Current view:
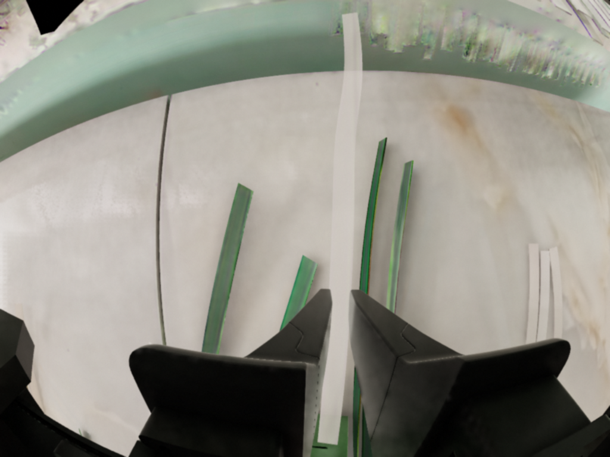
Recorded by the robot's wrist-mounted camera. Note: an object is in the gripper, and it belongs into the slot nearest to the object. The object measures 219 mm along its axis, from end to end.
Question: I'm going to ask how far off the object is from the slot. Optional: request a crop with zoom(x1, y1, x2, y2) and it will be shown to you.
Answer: zoom(280, 357, 380, 457)
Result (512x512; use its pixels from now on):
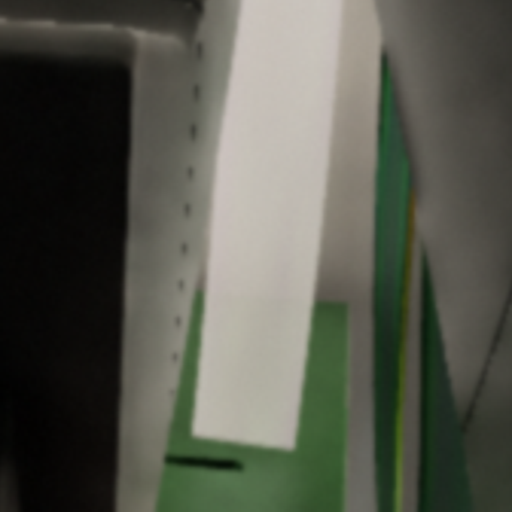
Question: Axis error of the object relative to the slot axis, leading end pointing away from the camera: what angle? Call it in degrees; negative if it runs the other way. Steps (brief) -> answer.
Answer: Leading end at (242, 442)
30 mm back along its center line: (281, 152)
If it were straight, that would be at (275, 148)
The difference has a component of 4.2 px nearer to the camera
At about 4.62 px/mm, that's 4.2 / 4.62 = 0.9 mm
Its back end leans asin(0.9 / 30) = 2° that way, so its leading end points further from the camera
Final answer: 2
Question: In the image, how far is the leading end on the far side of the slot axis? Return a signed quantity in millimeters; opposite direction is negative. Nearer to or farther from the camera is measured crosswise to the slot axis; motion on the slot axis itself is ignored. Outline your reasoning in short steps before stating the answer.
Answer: Leading end at (242, 442), slot at (183, 460)
Gap along the axis ≈ 0.8 mm
Pushed straight in, it lands at (241, 449)
Its miss has a component of 15.1 px further from the camera
Scale that way ≈ 6.13 px/mm
Offset = 15.1 / 6.13 = 2.5 mm
Final answer: 2.5
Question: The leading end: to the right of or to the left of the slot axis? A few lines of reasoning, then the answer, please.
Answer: Leading end at (242, 442), slot at (183, 460)
Gap along the axis ≈ 0.8 mm
Pushed straight in, it lands at (241, 449)
Its miss has a component of 57.3 px to the right
Scale that way ≈ 11.76 px/mm
Offset = 57.3 / 11.76 = 4.9 mm
Final answer: right
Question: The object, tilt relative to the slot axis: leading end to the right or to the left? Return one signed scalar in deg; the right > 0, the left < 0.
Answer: -1
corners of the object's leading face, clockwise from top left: (193, 432), (294, 448), (293, 452), (191, 436)
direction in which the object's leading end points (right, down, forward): [-0.08, 0.99, -0.13]
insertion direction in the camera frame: [-0.07, 0.99, -0.16]
